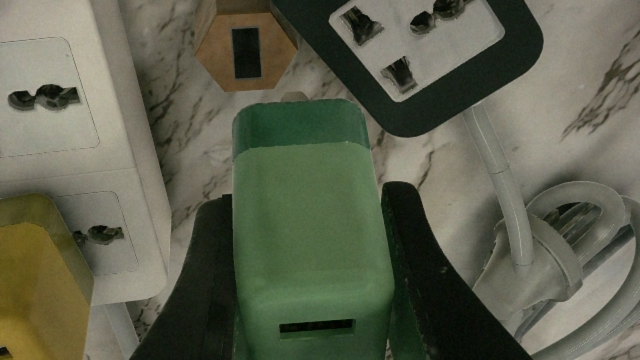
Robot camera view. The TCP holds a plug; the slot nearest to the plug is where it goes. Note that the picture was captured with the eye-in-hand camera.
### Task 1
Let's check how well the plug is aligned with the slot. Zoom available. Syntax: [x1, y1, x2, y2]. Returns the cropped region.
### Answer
[130, 0, 470, 340]
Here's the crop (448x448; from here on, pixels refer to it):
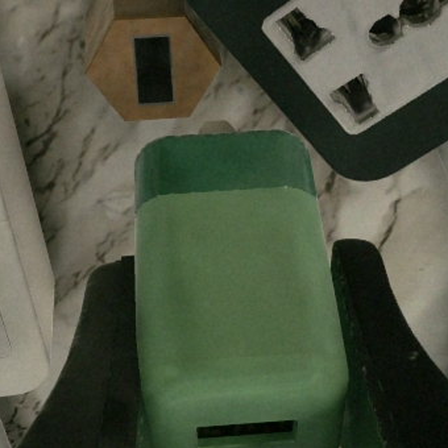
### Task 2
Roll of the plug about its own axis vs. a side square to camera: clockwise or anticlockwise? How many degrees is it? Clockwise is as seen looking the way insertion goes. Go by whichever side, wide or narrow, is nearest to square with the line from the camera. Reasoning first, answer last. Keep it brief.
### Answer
Across its leading end, its midline runs from (201, 150) to (231, 149)
Square to the camera, that would run from (201, 151) to (231, 148)
So it's rolled about 2° clockwise
So: 2° clockwise
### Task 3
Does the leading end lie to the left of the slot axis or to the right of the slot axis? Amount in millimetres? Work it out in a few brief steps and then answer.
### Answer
Leading end at (216, 150), slot at (153, 70)
Gap along the axis ≈ 28.1 mm
Pushed straight in, it lands at (204, 66)
Its miss has a component of 50.7 px to the right
Scale that way ≈ 5.09 px/mm
Offset = 50.7 / 5.09 = 10.0 mm
So: 10.0 mm right
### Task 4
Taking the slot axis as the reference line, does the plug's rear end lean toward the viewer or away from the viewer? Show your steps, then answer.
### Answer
If it were straight, the plug would be seen about 36° from end-on
It's seen about 44° from end-on
Its rear end leans 44 - 36 = 8° away from the viewer, so its leading end points toward the viewer
So: away
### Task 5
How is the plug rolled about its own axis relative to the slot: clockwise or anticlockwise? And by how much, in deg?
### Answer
1° anticlockwise
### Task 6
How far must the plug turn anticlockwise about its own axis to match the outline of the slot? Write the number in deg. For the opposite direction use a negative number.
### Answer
-1
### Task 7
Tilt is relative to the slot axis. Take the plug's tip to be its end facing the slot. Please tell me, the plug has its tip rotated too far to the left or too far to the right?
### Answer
Too far to the right.
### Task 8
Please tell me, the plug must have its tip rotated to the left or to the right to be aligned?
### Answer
To the left.
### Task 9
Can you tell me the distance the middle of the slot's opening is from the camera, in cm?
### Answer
19.8 cm
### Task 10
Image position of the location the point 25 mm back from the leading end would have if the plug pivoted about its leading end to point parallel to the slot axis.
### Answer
(230, 244)
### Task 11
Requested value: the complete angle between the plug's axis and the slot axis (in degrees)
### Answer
8
